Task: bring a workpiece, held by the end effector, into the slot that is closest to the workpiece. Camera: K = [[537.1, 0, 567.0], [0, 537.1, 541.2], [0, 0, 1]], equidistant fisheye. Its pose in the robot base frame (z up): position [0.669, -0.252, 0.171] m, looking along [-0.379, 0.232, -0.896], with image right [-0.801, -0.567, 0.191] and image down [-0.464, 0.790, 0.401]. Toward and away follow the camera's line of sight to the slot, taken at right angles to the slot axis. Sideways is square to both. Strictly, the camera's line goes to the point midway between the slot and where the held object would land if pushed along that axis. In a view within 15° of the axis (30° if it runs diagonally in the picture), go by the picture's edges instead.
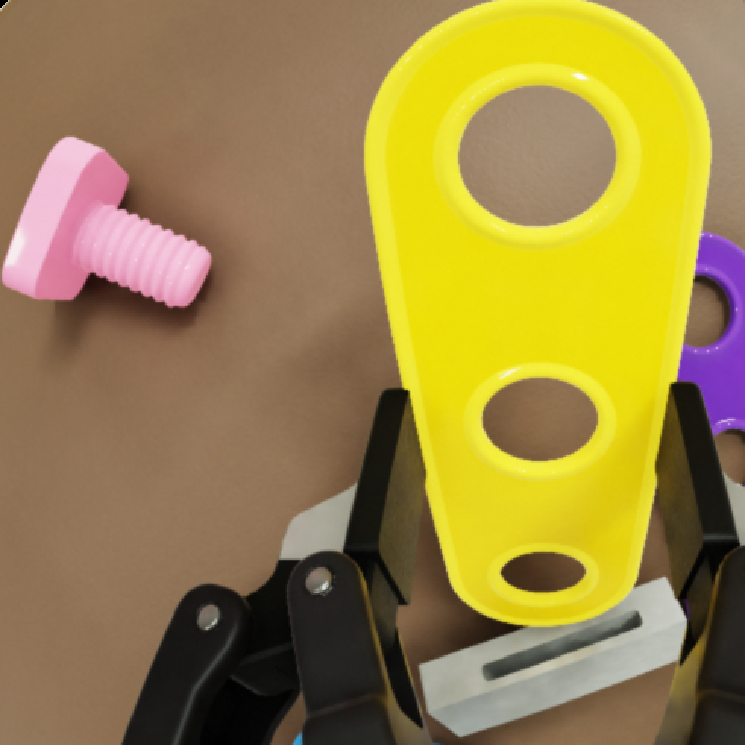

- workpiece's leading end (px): [544, 621]
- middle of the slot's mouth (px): [561, 646]
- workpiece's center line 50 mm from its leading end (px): [541, 515]
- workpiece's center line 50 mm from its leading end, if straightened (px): [503, 527]
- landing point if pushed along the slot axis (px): [546, 626]
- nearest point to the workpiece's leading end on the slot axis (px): [560, 642]
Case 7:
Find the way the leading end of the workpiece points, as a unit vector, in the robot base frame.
[-0.57, 0.69, -0.45]
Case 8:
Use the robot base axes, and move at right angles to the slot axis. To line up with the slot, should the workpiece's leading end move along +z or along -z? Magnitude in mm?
+z, 7.6 mm
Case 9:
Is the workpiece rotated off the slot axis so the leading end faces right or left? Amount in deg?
left, 11 deg
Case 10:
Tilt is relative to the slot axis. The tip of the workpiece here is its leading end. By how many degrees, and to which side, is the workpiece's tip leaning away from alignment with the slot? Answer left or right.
11 degrees, left
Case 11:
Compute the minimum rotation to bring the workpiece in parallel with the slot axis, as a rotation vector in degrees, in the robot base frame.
[-4, 3, 10]
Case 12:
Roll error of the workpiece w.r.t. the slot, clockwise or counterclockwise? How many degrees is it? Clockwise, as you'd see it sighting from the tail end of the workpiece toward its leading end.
clockwise, 15 deg
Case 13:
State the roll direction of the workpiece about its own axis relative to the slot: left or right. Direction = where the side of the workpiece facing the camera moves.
left
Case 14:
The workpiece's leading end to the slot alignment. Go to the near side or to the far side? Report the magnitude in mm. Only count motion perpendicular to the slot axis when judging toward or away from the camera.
near side, 8.7 mm
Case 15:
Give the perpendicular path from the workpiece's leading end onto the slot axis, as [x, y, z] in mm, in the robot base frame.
[-4.6, 0.5, 7.6]
